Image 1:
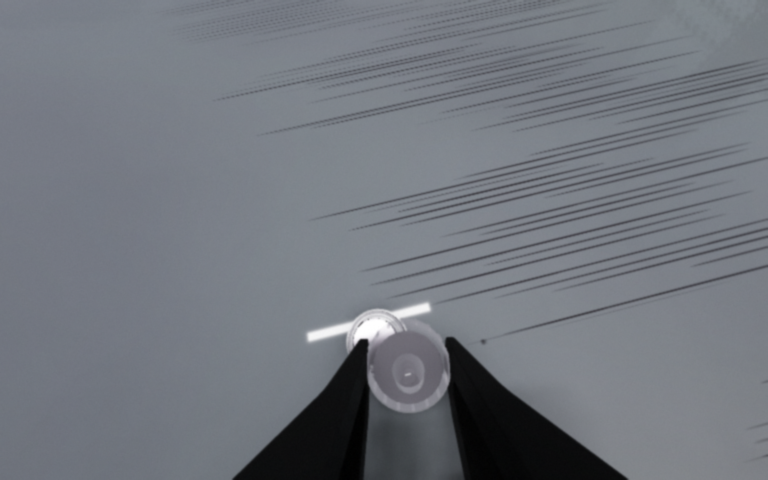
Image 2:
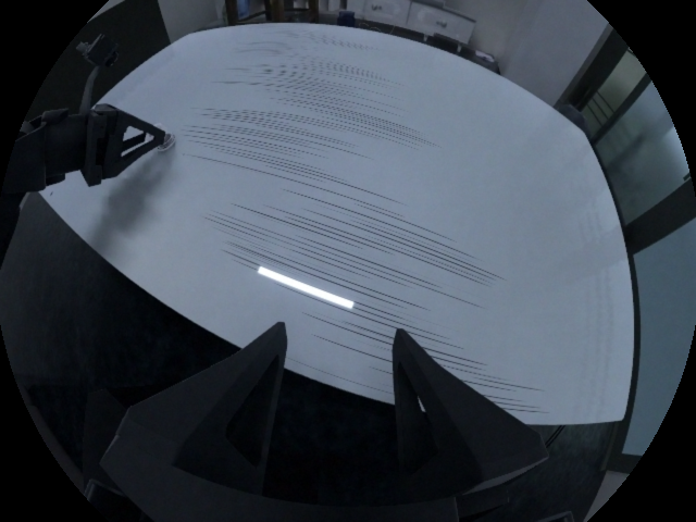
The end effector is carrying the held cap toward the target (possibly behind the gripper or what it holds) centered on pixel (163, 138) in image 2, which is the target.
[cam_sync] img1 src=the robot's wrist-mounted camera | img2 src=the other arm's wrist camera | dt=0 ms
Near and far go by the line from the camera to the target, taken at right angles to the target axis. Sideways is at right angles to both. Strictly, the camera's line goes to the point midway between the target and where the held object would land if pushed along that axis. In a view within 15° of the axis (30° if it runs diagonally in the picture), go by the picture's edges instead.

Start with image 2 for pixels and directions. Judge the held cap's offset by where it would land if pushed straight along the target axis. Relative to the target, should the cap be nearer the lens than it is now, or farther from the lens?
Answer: Farther
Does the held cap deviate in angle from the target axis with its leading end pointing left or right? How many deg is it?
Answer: right, 18°
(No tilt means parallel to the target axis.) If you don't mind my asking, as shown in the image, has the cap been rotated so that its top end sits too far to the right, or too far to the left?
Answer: Its top end sits 18° too far to the left.
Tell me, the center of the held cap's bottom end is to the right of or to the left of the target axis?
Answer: left
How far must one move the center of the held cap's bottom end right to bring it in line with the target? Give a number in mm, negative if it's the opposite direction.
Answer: 4.4
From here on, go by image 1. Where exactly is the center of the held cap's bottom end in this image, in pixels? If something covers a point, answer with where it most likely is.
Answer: (406, 357)
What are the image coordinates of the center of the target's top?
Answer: (374, 340)
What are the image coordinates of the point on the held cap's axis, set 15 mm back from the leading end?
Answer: (408, 372)
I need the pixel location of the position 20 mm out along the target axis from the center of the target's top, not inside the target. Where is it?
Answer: (370, 336)
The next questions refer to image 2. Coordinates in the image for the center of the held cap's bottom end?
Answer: (158, 137)
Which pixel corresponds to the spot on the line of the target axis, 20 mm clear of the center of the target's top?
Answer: (157, 128)
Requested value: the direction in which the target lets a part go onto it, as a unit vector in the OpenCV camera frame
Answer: [-0.07, 0.35, 0.93]
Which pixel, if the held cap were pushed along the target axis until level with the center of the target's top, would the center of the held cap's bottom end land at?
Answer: (163, 145)
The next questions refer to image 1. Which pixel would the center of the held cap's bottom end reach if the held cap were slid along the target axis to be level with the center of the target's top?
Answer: (406, 358)
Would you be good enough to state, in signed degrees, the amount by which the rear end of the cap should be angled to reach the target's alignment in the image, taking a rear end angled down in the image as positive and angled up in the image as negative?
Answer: -18°
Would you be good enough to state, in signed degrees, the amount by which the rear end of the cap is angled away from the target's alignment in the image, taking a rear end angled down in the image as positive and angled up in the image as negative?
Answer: +18°
